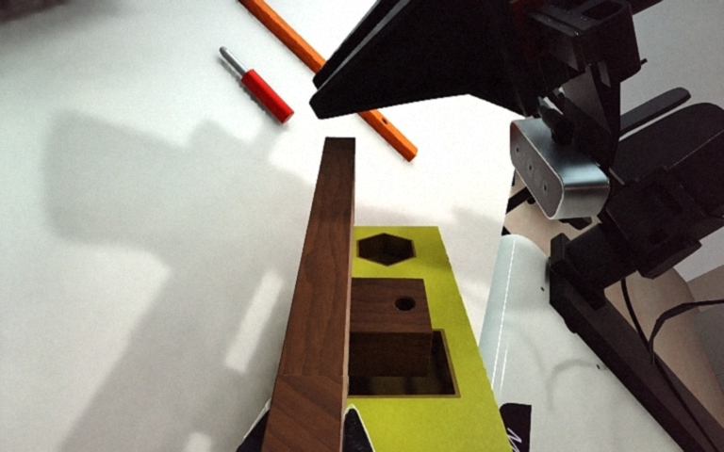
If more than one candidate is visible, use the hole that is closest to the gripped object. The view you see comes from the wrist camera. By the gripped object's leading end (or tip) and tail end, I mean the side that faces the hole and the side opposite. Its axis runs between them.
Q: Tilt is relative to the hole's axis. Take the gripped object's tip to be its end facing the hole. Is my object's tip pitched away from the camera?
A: Yes.
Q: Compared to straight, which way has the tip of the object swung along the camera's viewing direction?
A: Away from the camera
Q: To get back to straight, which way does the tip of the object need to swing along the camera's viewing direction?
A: Toward the camera
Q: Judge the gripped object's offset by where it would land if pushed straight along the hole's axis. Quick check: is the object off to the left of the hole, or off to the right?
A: It's off to the left.
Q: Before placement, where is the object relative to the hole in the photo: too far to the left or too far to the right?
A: It's too far to the left.
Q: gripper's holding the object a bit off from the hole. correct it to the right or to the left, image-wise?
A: to the right
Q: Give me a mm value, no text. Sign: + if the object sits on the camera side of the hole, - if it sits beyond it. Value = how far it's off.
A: -3.4
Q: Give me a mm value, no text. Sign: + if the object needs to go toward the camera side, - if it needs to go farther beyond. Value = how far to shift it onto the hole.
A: 3.4
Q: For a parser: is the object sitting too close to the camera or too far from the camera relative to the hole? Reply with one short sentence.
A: It is too far from the camera.
